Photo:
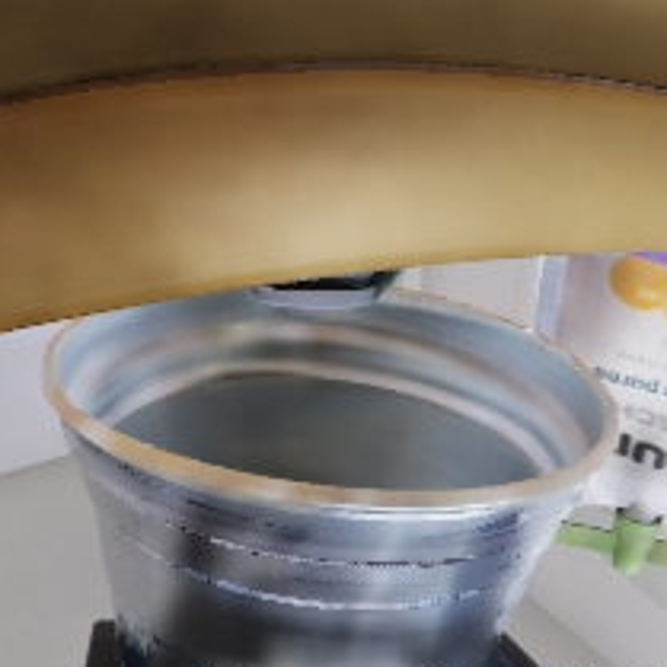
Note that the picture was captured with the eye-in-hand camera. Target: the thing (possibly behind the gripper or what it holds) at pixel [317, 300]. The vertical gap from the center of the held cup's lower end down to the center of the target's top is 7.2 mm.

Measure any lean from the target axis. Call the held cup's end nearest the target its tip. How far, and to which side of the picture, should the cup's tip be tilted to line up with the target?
5° to the left

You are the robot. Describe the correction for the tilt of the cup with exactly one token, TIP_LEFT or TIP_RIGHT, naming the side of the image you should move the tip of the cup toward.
TIP_LEFT

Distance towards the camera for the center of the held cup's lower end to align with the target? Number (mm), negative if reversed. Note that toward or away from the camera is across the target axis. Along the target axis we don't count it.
-2

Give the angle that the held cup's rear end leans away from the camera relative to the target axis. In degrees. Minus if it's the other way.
-2

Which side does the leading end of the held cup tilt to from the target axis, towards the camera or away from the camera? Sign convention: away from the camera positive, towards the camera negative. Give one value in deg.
2

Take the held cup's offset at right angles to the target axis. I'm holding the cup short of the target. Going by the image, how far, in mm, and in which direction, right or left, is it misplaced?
3 mm, right

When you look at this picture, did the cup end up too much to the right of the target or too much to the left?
right

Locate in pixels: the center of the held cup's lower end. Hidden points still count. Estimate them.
(334, 345)

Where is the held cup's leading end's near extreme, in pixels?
(339, 494)

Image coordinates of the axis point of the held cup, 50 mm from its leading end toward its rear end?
(307, 586)

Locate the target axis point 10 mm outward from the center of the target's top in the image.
(318, 356)
